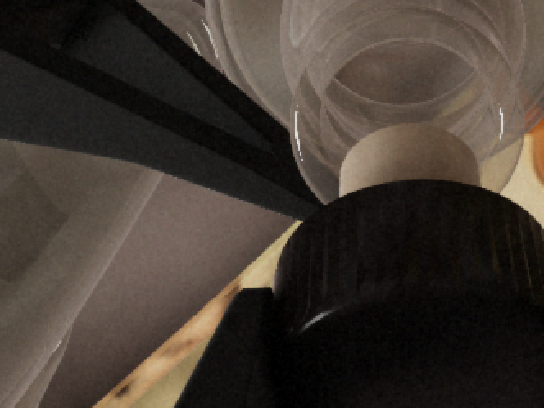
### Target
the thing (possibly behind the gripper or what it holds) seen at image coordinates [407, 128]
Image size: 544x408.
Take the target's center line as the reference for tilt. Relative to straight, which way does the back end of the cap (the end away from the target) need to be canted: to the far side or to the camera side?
Camera side
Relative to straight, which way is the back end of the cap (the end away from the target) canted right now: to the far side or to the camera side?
Far side
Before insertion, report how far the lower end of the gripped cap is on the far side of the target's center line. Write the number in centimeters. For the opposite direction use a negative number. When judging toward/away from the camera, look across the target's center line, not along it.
0.0
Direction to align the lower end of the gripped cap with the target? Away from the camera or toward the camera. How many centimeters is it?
0.0 cm
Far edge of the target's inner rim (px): (411, 214)
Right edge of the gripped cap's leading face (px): (477, 165)
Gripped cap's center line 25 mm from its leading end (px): (422, 365)
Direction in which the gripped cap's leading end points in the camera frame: [-0.04, -0.58, 0.82]
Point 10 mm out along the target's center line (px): (408, 155)
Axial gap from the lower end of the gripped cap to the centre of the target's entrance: 1.5 cm
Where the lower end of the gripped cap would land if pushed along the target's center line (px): (407, 127)
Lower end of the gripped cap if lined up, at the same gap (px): (409, 170)
